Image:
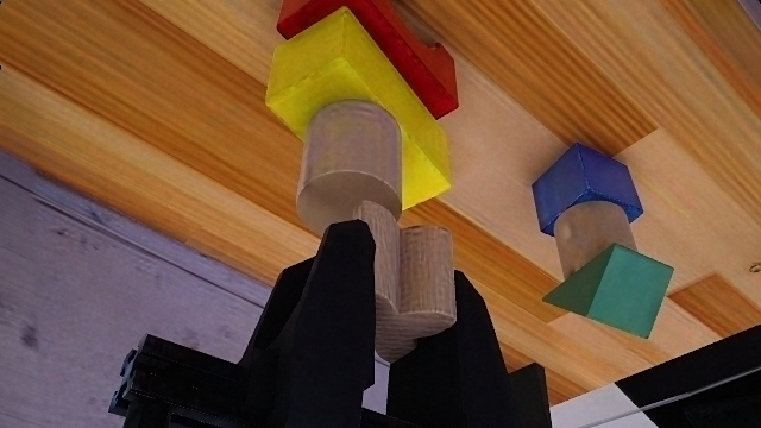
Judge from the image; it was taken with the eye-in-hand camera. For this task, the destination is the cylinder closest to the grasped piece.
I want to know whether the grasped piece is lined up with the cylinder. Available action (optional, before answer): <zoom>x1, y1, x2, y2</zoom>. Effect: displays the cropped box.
<zoom>270, 40, 560, 330</zoom>
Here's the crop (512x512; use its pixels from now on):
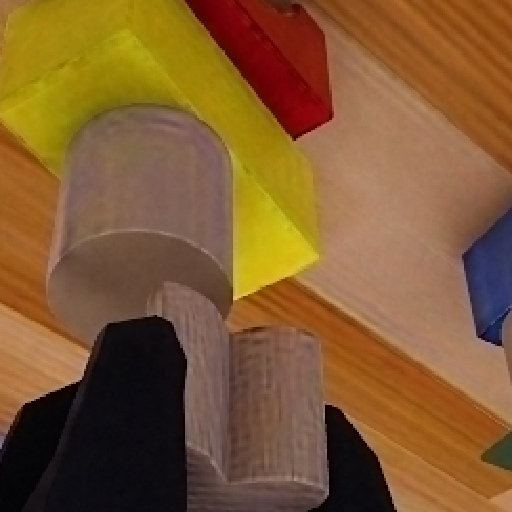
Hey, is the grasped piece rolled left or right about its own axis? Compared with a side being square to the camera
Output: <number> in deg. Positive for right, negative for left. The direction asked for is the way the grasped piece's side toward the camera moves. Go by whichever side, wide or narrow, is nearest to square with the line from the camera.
24
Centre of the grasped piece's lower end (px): (205, 361)
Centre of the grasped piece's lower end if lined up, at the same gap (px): (134, 378)
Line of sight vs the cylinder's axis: 47 deg
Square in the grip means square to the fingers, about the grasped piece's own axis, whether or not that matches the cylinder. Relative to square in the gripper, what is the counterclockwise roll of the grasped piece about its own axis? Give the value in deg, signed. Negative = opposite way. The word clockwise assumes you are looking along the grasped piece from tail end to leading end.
11
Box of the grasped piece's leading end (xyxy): [88, 276, 330, 433]
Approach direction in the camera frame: [0.02, -0.74, 0.68]
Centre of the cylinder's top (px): (139, 298)
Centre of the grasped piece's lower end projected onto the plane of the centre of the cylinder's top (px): (206, 280)
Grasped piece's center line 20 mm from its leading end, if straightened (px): (204, 481)
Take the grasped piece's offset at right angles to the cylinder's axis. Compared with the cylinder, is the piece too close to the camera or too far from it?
Too close
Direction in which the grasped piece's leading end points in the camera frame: [0.03, -0.74, 0.67]
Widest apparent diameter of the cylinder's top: 188 px
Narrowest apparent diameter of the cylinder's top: 128 px
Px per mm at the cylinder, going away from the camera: 4.5
